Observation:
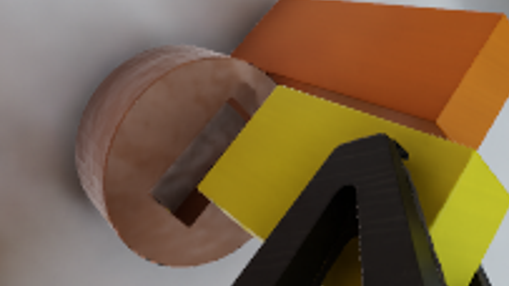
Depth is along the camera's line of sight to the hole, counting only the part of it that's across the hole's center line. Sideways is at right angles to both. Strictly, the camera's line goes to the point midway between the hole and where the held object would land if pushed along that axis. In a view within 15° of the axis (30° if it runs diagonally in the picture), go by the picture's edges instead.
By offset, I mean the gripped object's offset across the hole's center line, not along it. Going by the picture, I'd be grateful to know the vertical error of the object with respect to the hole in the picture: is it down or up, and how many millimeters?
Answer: Up, 7.3 mm

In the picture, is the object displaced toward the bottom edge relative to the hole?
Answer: No

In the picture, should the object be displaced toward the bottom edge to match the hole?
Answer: Yes
